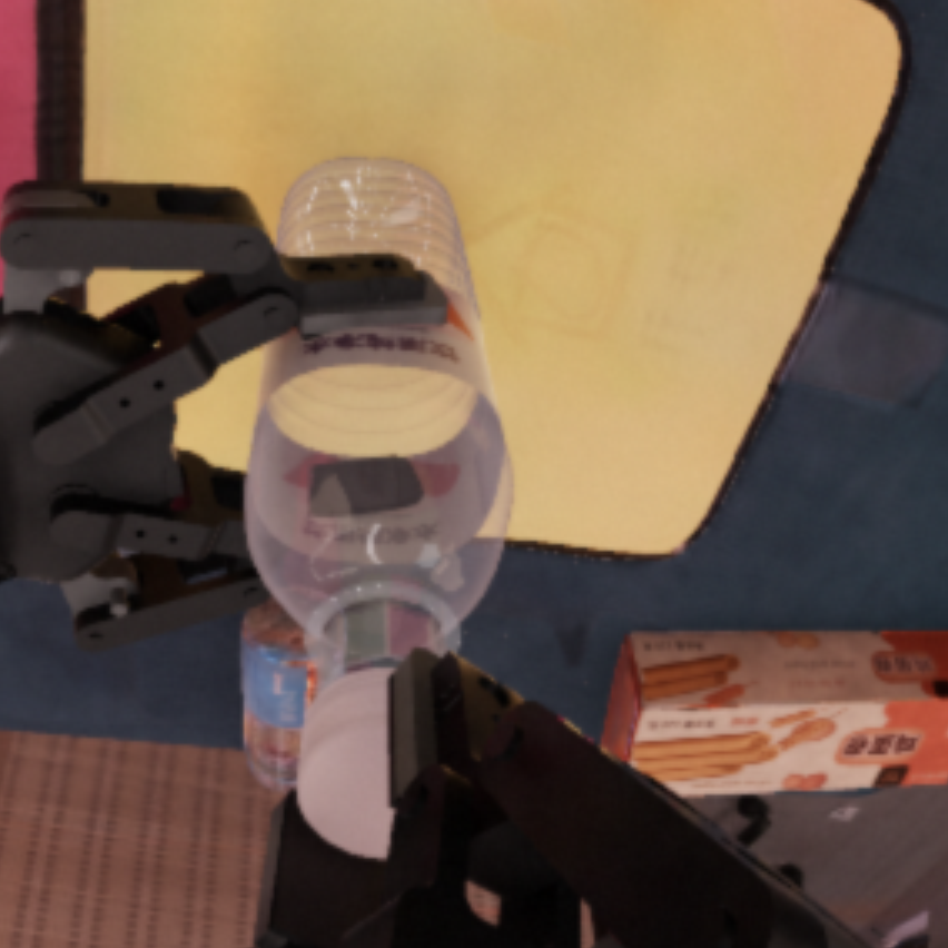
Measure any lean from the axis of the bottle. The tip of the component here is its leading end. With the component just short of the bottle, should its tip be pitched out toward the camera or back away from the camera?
Out toward the camera

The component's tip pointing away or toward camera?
away

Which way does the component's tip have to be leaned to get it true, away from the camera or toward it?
Toward
